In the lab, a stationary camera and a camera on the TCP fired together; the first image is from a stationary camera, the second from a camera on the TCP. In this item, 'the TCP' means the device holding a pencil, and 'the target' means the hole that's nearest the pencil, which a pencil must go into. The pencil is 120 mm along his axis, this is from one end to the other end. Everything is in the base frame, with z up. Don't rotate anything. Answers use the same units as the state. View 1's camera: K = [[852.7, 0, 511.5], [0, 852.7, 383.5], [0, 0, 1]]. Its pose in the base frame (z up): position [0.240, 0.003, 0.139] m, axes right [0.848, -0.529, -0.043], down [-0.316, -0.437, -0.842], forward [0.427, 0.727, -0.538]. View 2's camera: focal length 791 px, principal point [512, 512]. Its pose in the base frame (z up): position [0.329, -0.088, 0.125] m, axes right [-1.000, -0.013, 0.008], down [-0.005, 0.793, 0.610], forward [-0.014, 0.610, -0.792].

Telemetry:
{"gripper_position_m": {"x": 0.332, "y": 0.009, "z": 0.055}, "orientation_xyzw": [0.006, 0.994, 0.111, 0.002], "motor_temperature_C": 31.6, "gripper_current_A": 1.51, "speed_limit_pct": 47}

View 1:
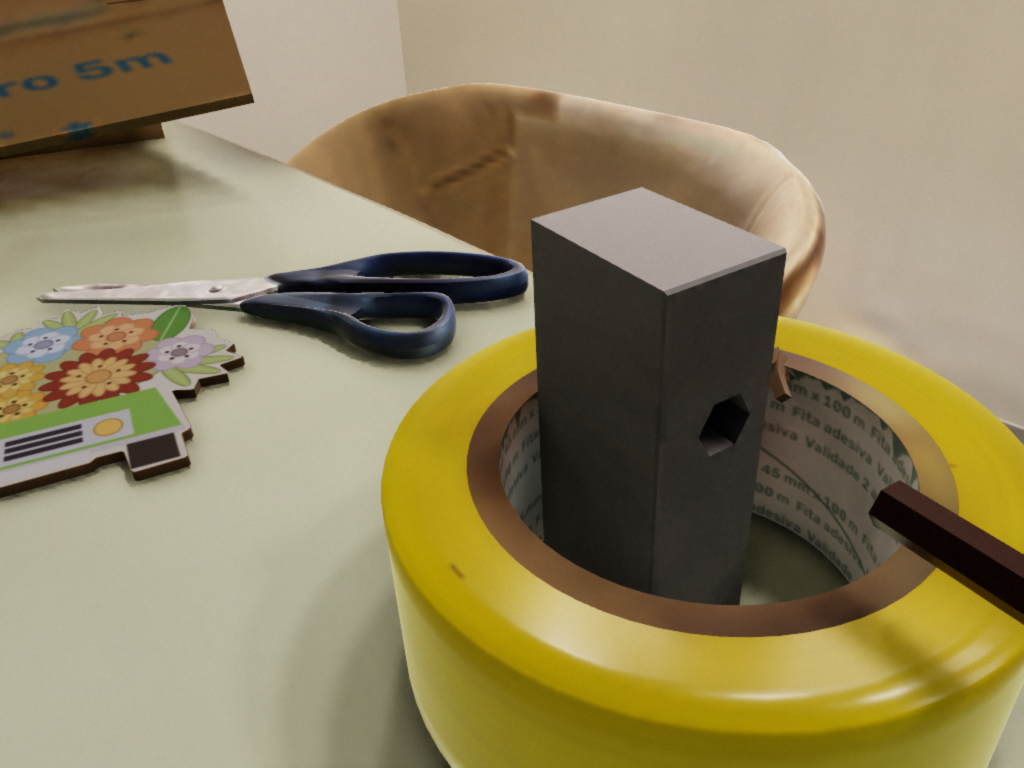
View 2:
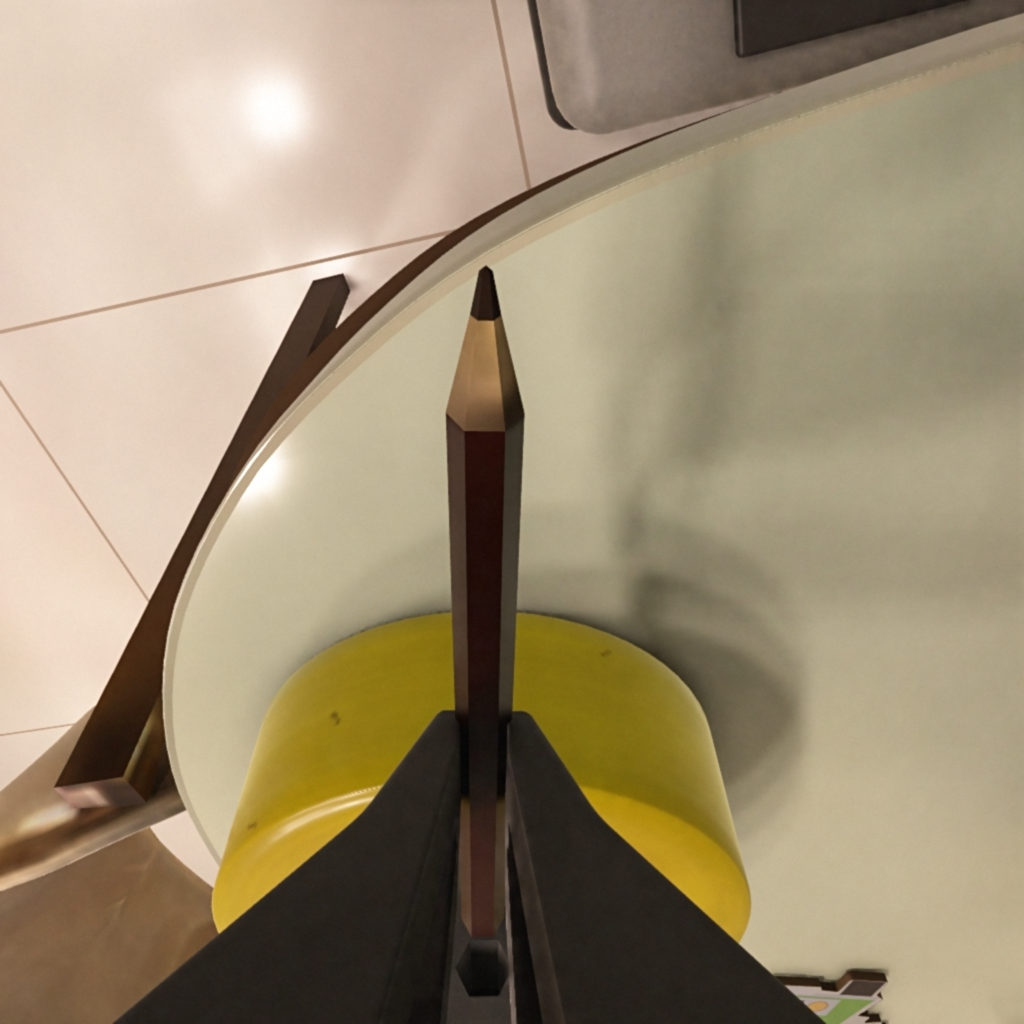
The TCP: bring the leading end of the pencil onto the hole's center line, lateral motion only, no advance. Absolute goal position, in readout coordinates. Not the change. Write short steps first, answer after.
Now at {"x": 0.332, "y": 0.009, "z": 0.055}
Move by {"x": 0.000, "y": 0.000, "z": -0.005}
x: 0.332 + 0.000 = 0.332
y: 0.009 + 0.000 = 0.009
z: 0.055 - 0.005 = 0.050
Answer: {"x": 0.332, "y": 0.009, "z": 0.050}

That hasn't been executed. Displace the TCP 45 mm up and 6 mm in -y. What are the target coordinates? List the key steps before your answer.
Now at {"x": 0.332, "y": 0.009, "z": 0.055}
Move by {"x": 0.000, "y": -0.006, "z": 0.045}
x: 0.332 + 0.000 = 0.332
y: 0.009 - 0.006 = 0.003
z: 0.055 + 0.045 = 0.100
Answer: {"x": 0.332, "y": 0.003, "z": 0.100}
